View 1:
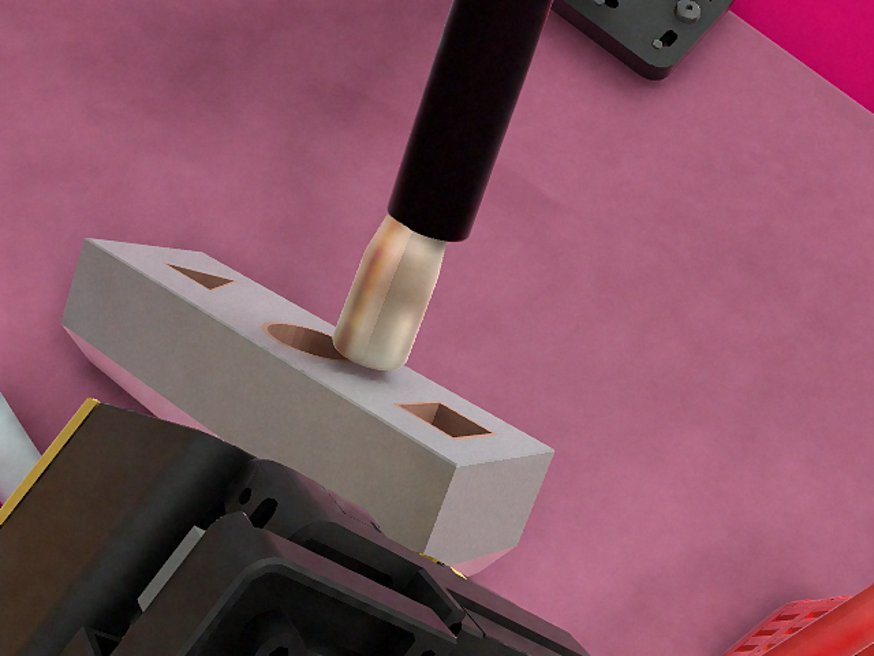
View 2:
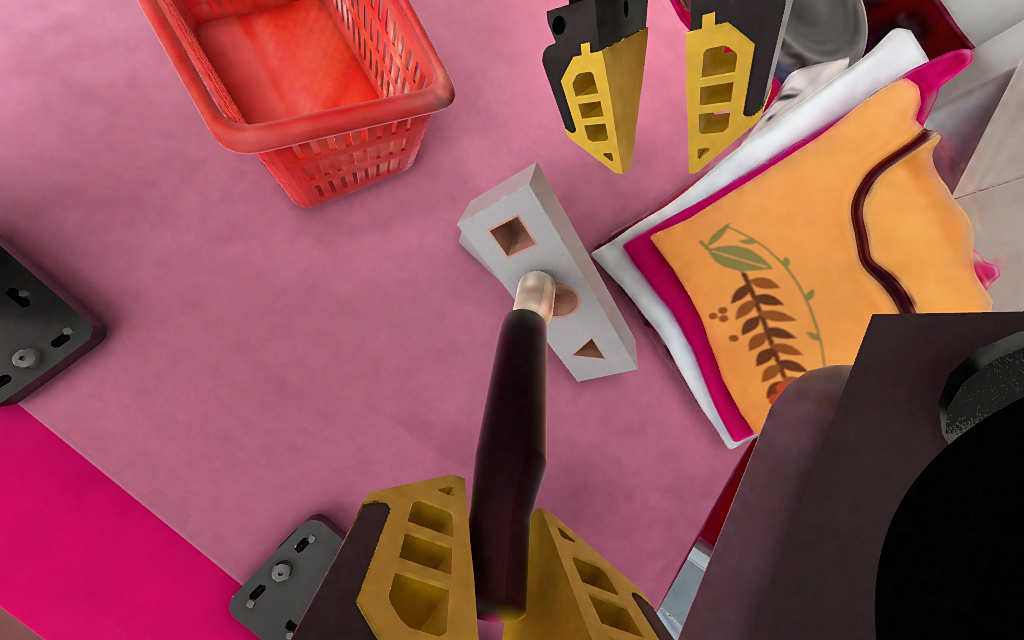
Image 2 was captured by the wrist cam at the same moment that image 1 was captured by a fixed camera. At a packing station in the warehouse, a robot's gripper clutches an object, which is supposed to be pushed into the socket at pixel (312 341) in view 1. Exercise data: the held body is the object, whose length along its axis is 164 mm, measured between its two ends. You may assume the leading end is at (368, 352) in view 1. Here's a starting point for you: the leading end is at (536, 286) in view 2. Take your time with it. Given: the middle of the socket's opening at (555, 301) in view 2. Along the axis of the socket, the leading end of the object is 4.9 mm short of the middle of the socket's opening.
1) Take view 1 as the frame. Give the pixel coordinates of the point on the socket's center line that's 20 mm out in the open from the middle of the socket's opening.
(333, 280)
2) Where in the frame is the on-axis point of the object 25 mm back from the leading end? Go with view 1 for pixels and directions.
(393, 278)
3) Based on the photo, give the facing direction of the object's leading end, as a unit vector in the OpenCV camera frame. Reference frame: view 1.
[-0.32, 0.86, 0.41]
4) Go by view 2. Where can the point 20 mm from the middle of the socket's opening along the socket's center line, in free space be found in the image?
(552, 322)
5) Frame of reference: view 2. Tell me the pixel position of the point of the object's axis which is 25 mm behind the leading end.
(535, 306)
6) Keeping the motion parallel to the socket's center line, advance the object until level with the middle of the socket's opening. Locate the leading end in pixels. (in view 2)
(537, 281)
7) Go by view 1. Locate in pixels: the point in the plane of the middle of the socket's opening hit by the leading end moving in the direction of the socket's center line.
(363, 367)
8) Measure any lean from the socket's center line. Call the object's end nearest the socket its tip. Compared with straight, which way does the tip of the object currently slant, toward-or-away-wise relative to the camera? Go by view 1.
Away from the camera
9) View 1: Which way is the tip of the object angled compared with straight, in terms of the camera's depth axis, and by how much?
Away from the camera, 13°
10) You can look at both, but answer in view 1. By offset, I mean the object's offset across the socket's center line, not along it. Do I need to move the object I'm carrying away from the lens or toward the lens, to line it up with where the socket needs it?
I need to move it away from the lens.
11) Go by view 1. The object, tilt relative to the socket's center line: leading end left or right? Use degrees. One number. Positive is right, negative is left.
1
